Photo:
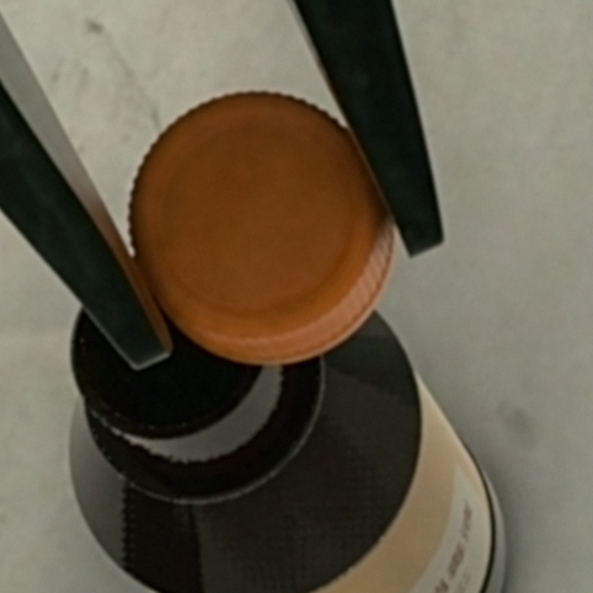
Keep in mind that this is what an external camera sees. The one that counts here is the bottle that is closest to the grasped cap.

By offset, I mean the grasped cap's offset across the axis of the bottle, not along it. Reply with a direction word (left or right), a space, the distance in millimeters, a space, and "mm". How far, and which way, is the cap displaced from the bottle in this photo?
right 12.9 mm
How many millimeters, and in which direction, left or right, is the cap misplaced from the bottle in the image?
12.9 mm, right
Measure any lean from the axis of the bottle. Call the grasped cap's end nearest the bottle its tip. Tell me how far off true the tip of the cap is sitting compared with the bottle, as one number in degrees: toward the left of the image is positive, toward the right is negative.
6.4°
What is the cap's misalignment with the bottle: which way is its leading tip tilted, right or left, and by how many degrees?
Left, 6.4 degrees
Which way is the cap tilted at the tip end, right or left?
Left
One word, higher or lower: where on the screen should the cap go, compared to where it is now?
lower
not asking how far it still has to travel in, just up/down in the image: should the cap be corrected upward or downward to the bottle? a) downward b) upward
a
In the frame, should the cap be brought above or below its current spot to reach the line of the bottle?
Below
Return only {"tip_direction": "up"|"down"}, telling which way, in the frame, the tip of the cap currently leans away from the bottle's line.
{"tip_direction": "up"}
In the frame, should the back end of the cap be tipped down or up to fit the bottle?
up
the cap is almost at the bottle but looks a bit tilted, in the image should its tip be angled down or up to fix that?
its tip should be angled down.
